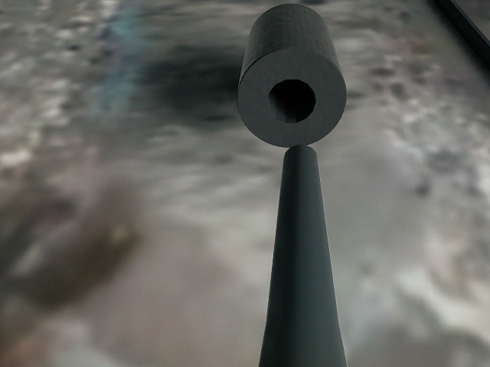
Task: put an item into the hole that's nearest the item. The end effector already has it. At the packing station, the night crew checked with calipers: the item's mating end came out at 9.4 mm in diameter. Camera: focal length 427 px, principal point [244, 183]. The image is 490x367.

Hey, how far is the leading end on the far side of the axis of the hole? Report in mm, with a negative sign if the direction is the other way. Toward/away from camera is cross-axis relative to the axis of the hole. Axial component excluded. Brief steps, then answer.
Leading end at [300, 158], hole at [291, 101]
Gap along the axis ≈ 28.4 mm
Pushed straight in, it lands at [296, 103]
Its miss has a component of 1.5 px to the far side
Scale that way ≈ 3.29 px/mm
Offset = 1.5 / 3.29 = 0.5 mm
Answer: 0.5
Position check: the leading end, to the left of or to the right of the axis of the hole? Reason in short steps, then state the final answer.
Leading end at [300, 158], hole at [291, 101]
Gap along the axis ≈ 28.4 mm
Pushed straight in, it lands at [296, 103]
Its miss has a component of 5.5 px right
Scale that way ≈ 3.63 px/mm
Offset = 5.5 / 3.63 = 1.5 mm
Answer: Right
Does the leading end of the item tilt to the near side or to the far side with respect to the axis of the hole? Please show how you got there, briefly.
If it were straight, the item would be seen about 33° from end-on
It's seen about 36° from end-on
Its rear end leans 36 - 33 = 3° to the far side, so its leading end points to the near side
Answer: Near side
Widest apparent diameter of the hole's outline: 49 px
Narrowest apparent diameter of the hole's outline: 44 px
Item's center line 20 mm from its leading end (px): [301, 221]
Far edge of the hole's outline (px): [292, 123]
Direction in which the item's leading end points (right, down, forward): [0.09, -0.64, 0.76]
